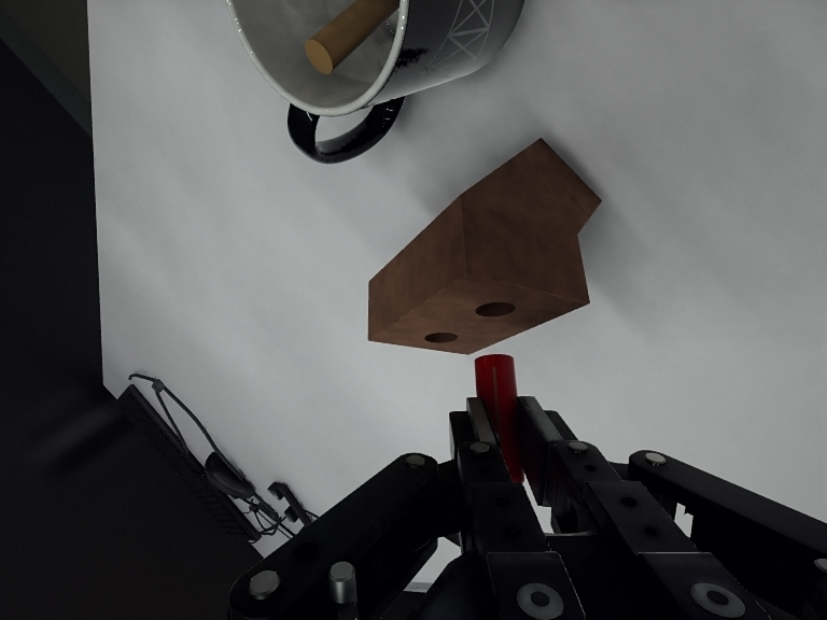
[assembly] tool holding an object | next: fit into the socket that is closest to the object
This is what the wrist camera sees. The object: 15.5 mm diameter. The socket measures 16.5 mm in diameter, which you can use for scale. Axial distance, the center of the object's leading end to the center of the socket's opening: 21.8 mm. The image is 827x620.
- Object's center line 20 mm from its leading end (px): [498, 410]
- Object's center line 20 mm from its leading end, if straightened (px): [498, 410]
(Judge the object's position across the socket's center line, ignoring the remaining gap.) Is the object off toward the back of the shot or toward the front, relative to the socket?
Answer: Toward the front
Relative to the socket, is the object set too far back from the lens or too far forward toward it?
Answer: Too far forward toward the lens, 2.6 mm.
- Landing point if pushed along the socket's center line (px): [489, 308]
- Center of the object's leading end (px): [493, 359]
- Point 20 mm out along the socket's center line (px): [499, 356]
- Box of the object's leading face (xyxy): [474, 353, 513, 364]
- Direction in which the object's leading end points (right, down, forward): [-0.01, -0.93, 0.37]
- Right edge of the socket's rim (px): [515, 307]
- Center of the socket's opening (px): [495, 309]
